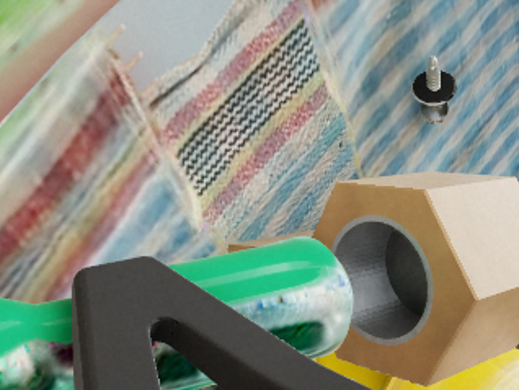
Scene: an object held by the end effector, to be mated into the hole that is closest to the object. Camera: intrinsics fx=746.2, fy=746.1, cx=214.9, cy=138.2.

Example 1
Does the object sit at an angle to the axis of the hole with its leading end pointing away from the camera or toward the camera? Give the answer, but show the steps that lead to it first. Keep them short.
If it were straight, the object would be seen about 43° from end-on
It's seen about 48° from end-on
Its tail end leans 48 - 43 = 5° away from the camera, so its leading end points toward the camera
Final answer: toward
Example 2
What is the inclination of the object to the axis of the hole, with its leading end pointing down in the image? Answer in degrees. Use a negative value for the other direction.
1
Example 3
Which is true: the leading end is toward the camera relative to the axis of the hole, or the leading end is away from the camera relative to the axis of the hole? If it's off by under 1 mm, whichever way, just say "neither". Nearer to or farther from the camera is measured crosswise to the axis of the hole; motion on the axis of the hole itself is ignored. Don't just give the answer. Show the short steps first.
Leading end at [326, 291], hole at [377, 279]
Gap along the axis ≈ 25.8 mm
Pushed straight in, it lands at [402, 272]
Its miss has a component of 26.2 px toward the camera
Scale that way ≈ 3.46 px/mm
Offset = 26.2 / 3.46 = 7.6 mm
Final answer: toward
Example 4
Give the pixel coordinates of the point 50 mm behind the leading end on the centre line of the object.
[106, 340]
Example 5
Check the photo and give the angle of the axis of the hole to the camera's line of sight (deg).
39°
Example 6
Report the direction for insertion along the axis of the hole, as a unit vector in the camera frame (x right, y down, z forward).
[0.76, -0.04, 0.65]
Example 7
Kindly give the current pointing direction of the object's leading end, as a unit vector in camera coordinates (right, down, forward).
[0.81, -0.04, 0.58]
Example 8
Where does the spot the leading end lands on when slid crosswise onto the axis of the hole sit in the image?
[301, 299]
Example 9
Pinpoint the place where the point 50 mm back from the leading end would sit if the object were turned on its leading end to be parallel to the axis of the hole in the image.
[120, 343]
